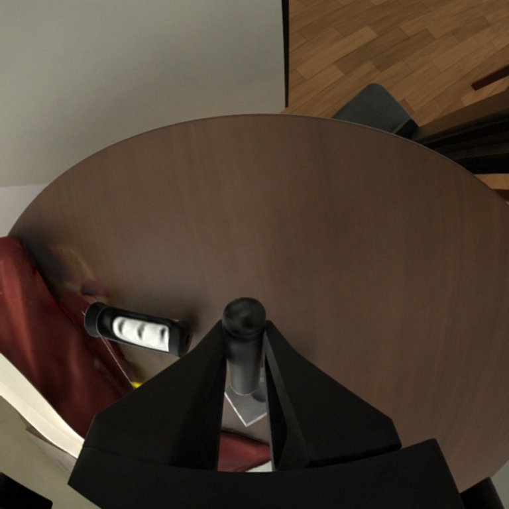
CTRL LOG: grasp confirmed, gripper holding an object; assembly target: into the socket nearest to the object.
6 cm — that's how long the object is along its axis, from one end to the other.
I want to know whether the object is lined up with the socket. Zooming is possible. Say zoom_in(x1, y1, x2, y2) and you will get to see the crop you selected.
zoom_in(180, 310, 300, 430)
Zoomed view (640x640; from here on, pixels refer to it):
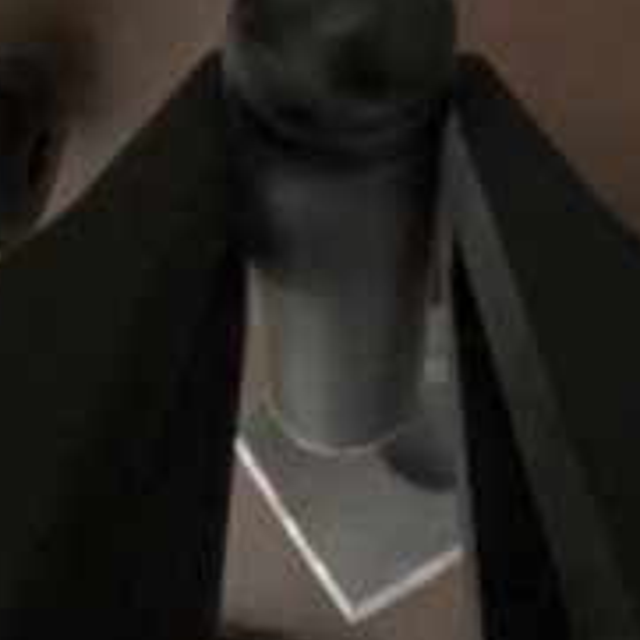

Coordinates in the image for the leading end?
(342, 400)

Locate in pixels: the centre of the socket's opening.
(446, 424)

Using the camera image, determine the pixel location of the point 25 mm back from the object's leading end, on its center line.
(338, 268)

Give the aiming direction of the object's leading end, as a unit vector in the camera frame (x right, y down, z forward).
[-0.02, 0.85, 0.52]

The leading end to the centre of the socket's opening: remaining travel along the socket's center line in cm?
Can't tell exactly from nearly end-on: about 1.90 to 3.70 cm. A side view would settle it.

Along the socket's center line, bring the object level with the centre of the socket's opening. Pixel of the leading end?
(346, 447)

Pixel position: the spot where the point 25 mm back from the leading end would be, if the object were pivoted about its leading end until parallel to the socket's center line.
(336, 333)

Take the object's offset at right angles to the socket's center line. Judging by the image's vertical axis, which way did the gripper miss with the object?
Down

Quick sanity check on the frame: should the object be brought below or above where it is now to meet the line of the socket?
Above

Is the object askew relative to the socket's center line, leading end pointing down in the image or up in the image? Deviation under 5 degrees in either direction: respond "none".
down

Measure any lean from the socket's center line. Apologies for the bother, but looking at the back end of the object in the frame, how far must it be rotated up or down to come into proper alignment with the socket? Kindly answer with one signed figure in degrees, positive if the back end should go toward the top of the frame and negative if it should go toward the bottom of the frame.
-15°

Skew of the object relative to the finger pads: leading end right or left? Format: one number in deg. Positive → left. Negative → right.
0
